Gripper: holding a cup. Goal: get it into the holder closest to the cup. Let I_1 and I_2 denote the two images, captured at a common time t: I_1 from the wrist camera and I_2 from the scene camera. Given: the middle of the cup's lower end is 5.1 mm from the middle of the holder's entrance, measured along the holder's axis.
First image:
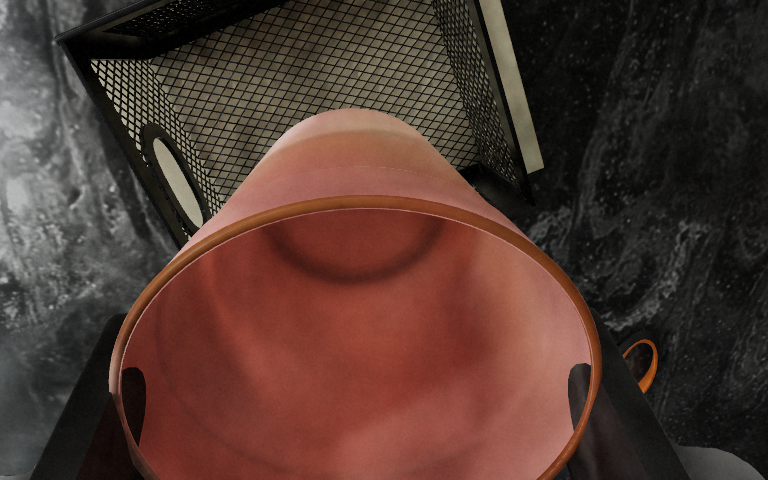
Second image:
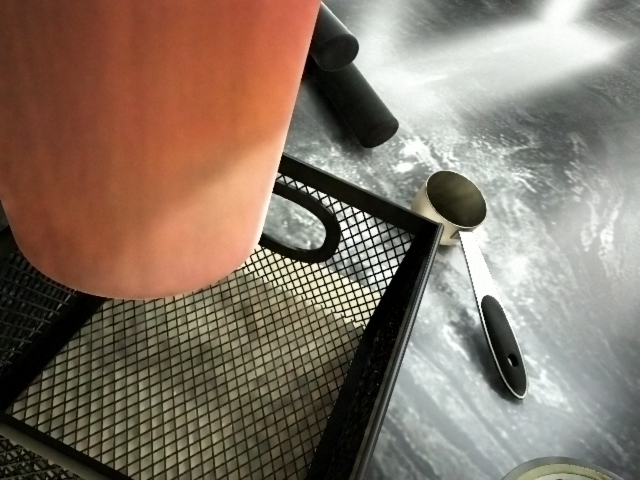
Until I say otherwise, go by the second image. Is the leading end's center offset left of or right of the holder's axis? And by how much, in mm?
left, 21 mm

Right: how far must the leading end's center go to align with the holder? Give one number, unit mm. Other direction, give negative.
21

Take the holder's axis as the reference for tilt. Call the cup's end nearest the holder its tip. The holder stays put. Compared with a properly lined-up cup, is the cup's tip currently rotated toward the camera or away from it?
The tip is rotated 7° toward the camera.

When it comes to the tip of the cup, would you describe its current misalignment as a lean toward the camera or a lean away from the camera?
Toward

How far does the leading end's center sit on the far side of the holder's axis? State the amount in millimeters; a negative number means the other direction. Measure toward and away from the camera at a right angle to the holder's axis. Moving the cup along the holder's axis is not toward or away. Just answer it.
7

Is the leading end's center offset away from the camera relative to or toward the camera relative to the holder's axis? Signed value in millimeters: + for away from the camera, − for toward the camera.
7
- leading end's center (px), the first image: (353, 201)
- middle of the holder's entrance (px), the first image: (320, 132)
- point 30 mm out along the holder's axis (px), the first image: (316, 149)
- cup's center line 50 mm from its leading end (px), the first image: (357, 297)
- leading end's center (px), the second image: (144, 223)
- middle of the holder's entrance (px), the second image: (224, 270)
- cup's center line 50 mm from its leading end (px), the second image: (139, 16)
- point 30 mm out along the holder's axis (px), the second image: (245, 179)
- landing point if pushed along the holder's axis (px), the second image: (143, 237)
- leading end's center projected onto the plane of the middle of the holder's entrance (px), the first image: (352, 197)

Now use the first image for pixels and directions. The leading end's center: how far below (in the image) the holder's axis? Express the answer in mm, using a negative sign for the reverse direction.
20

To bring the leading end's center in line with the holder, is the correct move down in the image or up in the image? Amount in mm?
up, 20 mm

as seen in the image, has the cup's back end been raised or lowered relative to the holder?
it's been lowered.
